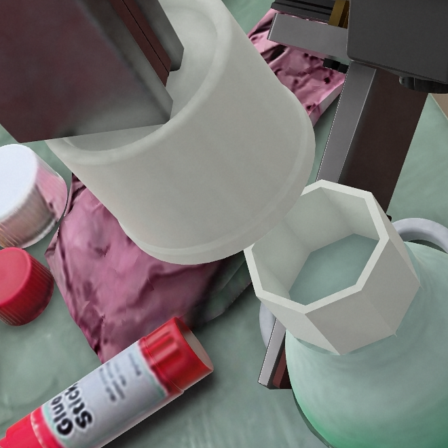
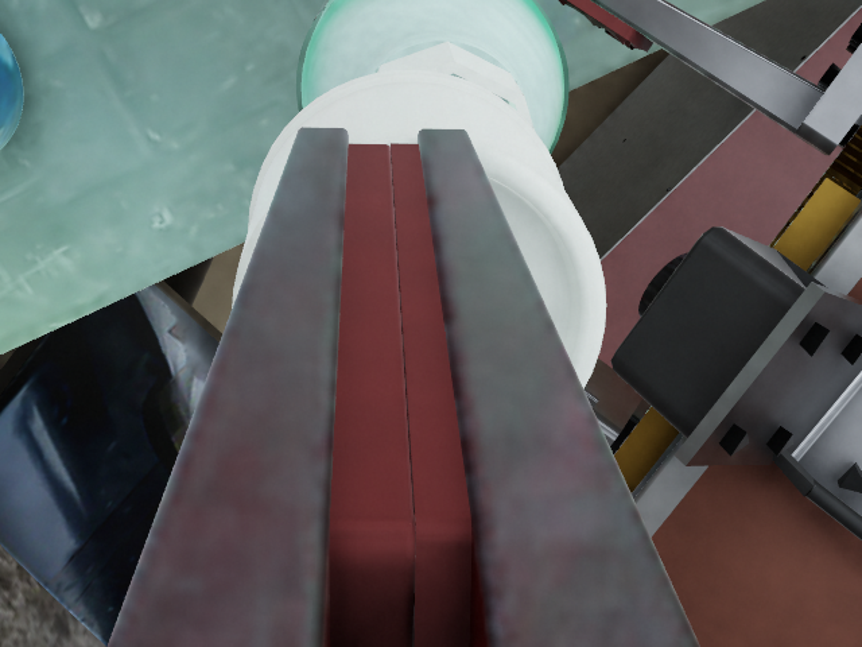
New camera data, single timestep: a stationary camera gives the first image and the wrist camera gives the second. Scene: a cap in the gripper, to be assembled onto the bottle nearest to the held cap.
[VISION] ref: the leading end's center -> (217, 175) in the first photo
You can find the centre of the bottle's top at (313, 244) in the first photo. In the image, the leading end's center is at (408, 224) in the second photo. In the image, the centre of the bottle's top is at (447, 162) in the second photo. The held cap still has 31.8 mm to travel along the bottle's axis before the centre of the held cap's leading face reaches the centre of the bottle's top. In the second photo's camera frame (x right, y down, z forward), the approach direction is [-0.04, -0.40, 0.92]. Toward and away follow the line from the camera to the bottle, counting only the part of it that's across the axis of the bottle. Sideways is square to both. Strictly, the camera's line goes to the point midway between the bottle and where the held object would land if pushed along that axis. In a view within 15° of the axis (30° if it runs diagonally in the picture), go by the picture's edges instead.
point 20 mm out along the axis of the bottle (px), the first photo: (265, 183)
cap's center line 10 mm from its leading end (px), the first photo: (185, 137)
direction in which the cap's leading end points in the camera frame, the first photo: [0.54, 0.51, 0.67]
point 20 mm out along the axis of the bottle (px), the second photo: (456, 207)
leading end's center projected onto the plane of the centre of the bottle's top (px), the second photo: (404, 148)
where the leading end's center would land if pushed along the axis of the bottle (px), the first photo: (300, 274)

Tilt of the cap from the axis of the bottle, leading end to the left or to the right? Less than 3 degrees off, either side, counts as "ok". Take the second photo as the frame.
ok

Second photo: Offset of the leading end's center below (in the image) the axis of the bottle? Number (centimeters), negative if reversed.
-0.19

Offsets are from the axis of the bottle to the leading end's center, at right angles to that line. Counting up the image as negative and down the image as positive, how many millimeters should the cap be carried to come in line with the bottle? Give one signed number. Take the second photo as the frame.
+1.9 mm
